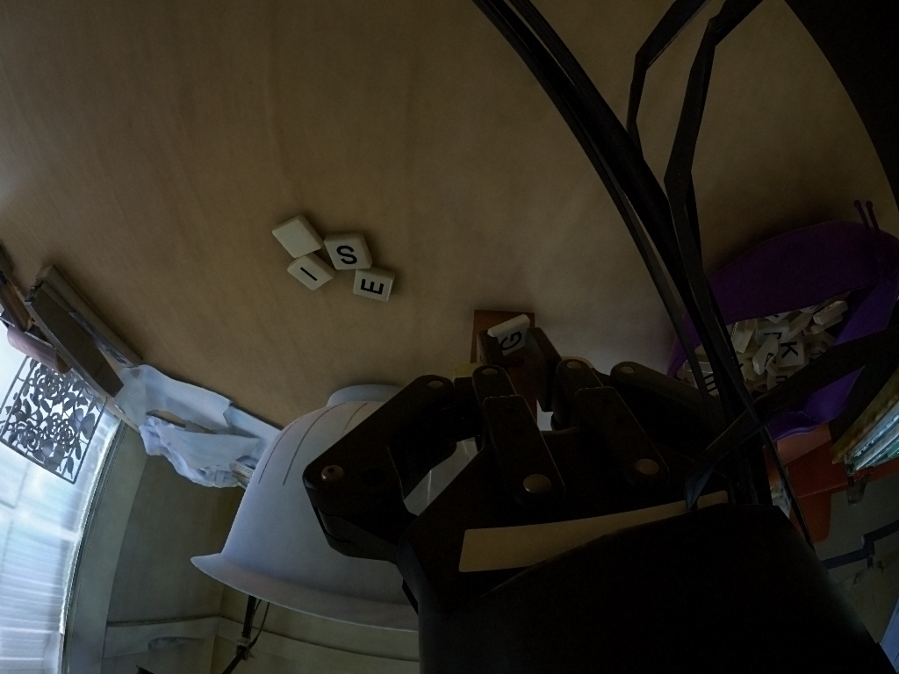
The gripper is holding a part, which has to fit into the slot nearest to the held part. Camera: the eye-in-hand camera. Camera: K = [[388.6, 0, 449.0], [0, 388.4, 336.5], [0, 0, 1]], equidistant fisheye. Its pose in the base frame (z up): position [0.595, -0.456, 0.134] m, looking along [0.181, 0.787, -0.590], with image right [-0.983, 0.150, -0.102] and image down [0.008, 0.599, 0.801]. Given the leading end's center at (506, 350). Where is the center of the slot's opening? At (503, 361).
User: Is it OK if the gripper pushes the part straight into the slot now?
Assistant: Not yet. Twist the part 32° clockwise, as seen from its tail end. Then slide it straight in.
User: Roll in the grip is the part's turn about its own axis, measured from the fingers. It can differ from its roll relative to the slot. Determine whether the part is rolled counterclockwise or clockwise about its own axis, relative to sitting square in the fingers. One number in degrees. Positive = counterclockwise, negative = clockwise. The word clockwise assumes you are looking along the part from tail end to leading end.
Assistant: 23
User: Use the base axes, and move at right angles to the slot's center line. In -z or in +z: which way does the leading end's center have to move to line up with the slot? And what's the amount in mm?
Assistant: -z, 0.1 mm
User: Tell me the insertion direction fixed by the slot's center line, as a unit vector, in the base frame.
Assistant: [0.11, 0.99, 0.00]
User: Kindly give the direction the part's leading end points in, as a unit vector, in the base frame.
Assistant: [0.10, 0.99, 0.01]
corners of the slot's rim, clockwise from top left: (482, 354), (525, 357), (525, 368), (482, 365)
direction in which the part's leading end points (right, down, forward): [0.05, 0.61, 0.79]
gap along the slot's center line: 9.3 mm
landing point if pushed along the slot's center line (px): (504, 361)
